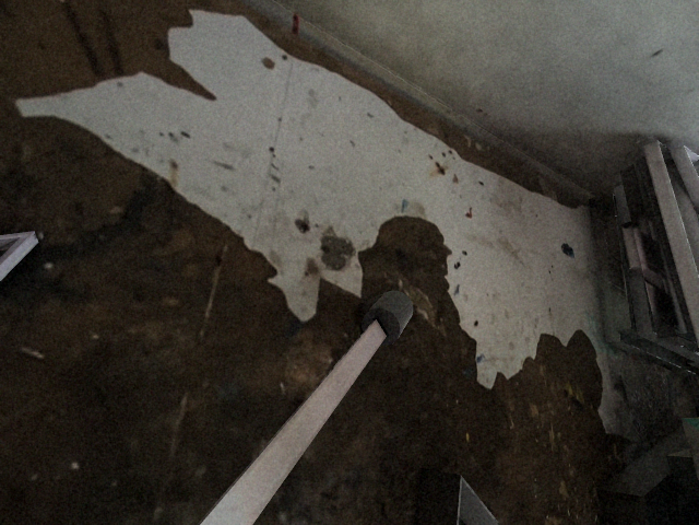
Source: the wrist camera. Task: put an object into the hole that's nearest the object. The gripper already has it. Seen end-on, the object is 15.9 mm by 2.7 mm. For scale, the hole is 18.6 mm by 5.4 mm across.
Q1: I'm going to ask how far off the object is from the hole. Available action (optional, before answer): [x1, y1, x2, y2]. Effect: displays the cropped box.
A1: [330, 290, 440, 400]
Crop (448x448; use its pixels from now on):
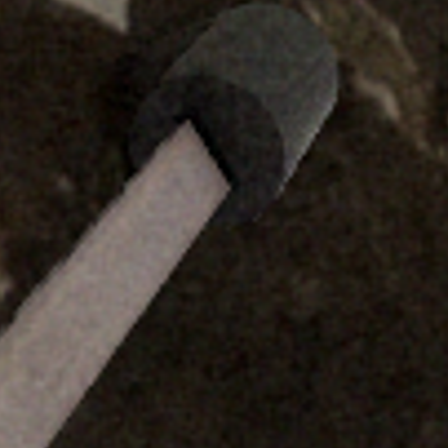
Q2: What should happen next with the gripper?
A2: Turn the object 2° clockwise, as seen from its tail end. Then guide it straight in.
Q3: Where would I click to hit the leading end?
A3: [204, 156]
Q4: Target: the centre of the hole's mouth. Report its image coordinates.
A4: [206, 151]
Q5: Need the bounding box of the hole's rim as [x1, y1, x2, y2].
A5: [172, 105, 240, 197]
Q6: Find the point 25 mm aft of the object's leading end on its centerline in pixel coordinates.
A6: [163, 207]
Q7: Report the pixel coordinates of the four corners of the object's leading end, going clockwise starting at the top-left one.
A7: [177, 125], [188, 119], [230, 188], [219, 193]
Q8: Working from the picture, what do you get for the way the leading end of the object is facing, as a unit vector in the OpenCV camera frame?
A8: [0.36, -0.22, 0.90]
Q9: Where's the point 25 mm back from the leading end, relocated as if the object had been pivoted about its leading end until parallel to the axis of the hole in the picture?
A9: [165, 207]
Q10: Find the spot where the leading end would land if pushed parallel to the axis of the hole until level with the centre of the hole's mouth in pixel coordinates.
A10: [207, 152]
